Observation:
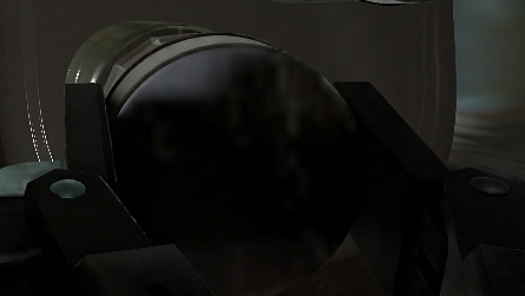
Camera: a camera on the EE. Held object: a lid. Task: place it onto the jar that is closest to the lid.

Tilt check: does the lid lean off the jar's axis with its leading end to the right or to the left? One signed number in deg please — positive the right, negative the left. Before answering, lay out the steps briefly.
Leading end at (215, 156)
10 mm back along its center line: (226, 169)
If it were straight, that would be at (229, 165)
The difference has a component of 2.9 px to the left
At about 5.94 px/mm, that's 2.9 / 5.94 = 0.5 mm
Its rear end leans asin(0.5 / 10) = 3° that way, so its leading end points to the right
So: +3
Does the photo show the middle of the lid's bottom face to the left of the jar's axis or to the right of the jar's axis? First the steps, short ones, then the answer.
Leading end at (215, 156), jar at (190, 123)
Gap along the axis ≈ 29.1 mm
Pushed straight on, it lands at (182, 134)
Its miss has a component of 7.6 px to the left
Scale that way ≈ 4.73 px/mm
Offset = 7.6 / 4.73 = 1.6 mm
So: Left
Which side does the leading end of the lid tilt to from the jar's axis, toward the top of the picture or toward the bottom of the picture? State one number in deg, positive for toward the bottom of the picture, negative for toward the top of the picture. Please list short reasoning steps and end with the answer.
Leading end at (215, 156)
10 mm back along its center line: (226, 169)
If it were straight, that would be at (229, 165)
The difference has a component of 3.7 px toward the bottom of the picture
At about 5.93 px/mm, that's 3.7 / 5.93 = 0.6 mm
Its rear end leans asin(0.6 / 10) = 3° that way, so its leading end points toward the top of the picture
So: -3
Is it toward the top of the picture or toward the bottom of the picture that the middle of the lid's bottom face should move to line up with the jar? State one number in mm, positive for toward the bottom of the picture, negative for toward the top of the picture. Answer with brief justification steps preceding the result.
Leading end at (215, 156), jar at (190, 123)
Gap along the axis ≈ 29.1 mm
Pushed straight on, it lands at (182, 134)
Its miss has a component of 11.5 px toward the bottom of the picture
Scale that way ≈ 4.73 px/mm
Offset = 11.5 / 4.73 = 2.4 mm
So: -2.4
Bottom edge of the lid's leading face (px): (213, 277)
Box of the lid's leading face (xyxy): [91, 32, 341, 276]
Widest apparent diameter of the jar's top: 178 px
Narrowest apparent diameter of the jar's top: 174 px
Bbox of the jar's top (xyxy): [101, 34, 277, 211]
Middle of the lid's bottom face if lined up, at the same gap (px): (224, 142)
